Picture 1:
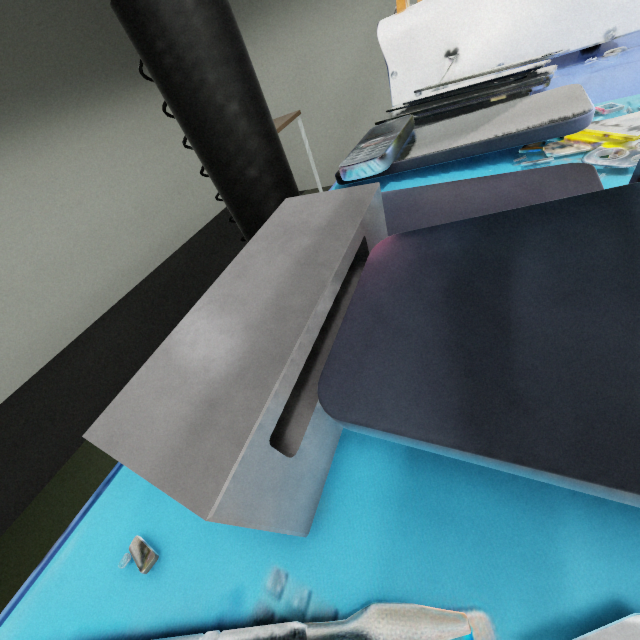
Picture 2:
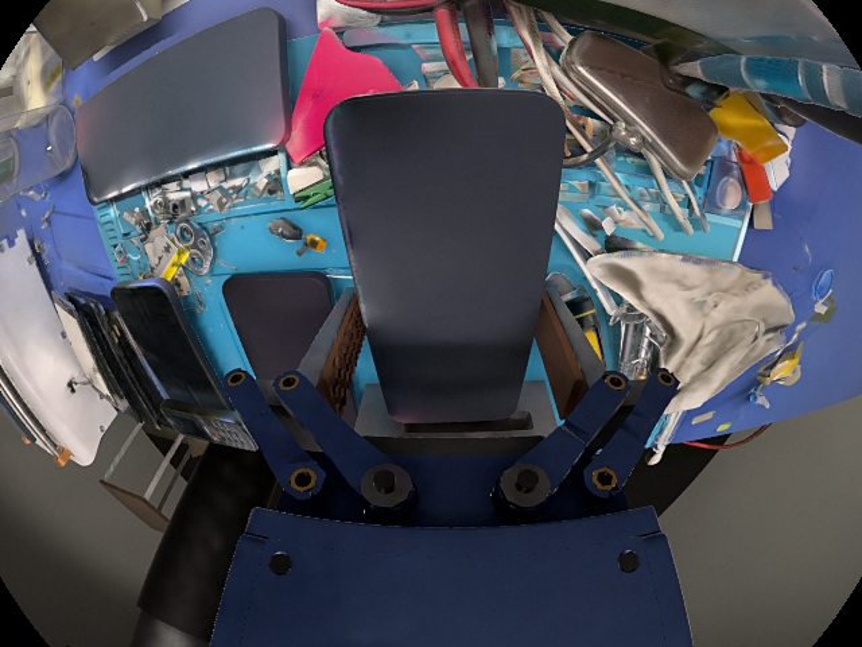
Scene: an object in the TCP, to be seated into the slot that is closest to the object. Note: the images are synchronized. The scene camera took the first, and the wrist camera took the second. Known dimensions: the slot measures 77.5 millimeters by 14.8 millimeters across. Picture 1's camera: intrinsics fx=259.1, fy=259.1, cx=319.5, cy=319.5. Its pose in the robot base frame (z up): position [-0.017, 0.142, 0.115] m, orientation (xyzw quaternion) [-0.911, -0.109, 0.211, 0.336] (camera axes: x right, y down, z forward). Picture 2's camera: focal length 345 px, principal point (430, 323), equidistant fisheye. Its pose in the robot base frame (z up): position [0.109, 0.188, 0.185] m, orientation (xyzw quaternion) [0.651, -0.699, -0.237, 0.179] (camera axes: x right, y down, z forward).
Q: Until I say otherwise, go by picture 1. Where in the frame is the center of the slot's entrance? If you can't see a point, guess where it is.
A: (336, 326)

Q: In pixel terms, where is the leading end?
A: (352, 314)

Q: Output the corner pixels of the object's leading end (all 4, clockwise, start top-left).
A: (371, 244), (379, 264), (327, 407), (311, 392)

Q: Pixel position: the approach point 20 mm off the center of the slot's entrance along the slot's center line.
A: (401, 332)

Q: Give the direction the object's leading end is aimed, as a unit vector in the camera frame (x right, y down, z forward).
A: [-0.81, 0.02, 0.58]

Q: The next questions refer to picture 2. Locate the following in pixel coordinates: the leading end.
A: (452, 415)

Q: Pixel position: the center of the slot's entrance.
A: (467, 422)

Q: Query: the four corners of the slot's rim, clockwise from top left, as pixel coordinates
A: (402, 413), (530, 410), (534, 429), (400, 432)

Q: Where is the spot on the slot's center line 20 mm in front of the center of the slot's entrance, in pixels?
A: (468, 399)

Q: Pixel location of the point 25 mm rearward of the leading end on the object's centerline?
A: (452, 391)

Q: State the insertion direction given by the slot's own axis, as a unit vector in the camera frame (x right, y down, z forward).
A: [0.05, 0.83, 0.56]

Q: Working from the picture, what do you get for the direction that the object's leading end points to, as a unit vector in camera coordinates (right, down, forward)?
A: [0.06, 0.73, 0.68]

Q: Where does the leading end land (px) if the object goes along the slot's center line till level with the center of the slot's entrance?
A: (452, 417)

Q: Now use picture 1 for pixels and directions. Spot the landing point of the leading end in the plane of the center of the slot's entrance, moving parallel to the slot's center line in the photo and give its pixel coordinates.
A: (347, 313)

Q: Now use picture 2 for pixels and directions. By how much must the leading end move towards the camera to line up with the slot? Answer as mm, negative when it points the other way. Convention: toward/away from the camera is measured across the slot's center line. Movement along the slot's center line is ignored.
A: +3.8

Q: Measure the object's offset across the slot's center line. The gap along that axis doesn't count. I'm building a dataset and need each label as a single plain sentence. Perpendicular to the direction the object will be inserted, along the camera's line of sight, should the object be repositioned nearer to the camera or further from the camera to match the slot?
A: It should be repositioned nearer to the camera.

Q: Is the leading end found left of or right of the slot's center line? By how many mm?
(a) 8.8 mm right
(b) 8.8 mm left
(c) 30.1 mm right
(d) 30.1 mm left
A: b

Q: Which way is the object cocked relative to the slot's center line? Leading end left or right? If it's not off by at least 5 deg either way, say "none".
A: none

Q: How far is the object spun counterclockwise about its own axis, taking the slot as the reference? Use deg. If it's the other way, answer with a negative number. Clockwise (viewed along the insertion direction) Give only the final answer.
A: +1

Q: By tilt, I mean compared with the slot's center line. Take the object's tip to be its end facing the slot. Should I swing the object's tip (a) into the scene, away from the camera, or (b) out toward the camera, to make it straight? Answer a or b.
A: b

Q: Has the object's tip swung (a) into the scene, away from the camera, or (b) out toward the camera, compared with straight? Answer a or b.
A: a

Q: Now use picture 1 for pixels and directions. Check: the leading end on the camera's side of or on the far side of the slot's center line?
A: far side

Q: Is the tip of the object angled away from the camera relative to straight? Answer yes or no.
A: yes

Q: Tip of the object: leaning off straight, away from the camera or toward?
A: Away

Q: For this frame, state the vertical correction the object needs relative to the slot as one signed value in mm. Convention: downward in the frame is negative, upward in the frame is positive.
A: -4.3 mm

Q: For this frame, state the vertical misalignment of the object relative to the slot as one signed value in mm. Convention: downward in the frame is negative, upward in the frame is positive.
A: +4.3 mm
